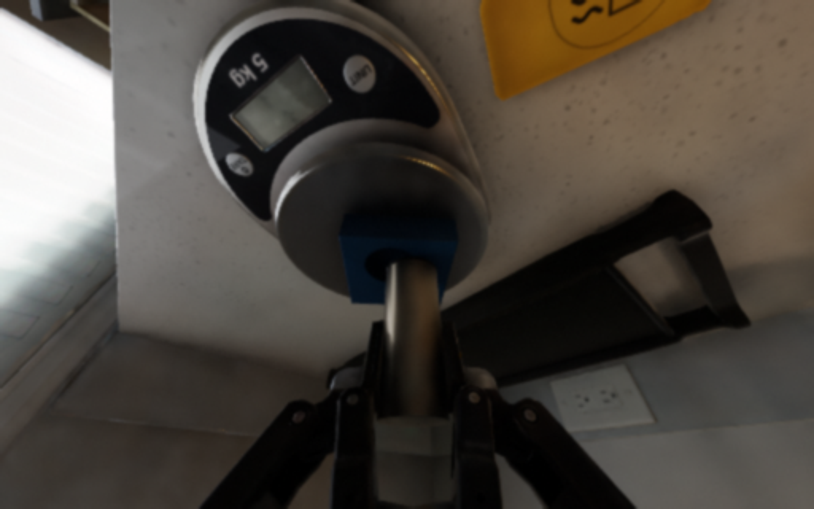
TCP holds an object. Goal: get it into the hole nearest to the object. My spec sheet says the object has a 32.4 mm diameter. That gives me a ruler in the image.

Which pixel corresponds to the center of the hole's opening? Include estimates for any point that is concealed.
(391, 266)

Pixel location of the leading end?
(411, 272)

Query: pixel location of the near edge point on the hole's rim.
(391, 247)

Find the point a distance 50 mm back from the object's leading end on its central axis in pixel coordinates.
(412, 350)

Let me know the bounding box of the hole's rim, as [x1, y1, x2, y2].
[364, 247, 419, 283]

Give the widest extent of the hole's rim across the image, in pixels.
55 px

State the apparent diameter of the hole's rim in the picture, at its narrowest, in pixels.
35 px

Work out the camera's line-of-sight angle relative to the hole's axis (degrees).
50 deg

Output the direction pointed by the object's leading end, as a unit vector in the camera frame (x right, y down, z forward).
[0.00, -0.76, 0.65]

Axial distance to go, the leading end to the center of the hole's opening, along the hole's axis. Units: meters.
0.0015 m

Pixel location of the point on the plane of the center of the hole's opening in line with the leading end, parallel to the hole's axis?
(411, 270)

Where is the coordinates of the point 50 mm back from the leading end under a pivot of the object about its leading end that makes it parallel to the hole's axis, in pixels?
(410, 349)

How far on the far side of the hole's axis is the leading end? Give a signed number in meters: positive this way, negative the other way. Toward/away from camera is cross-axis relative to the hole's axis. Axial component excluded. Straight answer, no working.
0.0030

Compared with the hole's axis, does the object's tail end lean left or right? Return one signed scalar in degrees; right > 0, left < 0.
1

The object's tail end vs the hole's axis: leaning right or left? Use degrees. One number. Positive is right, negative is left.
1
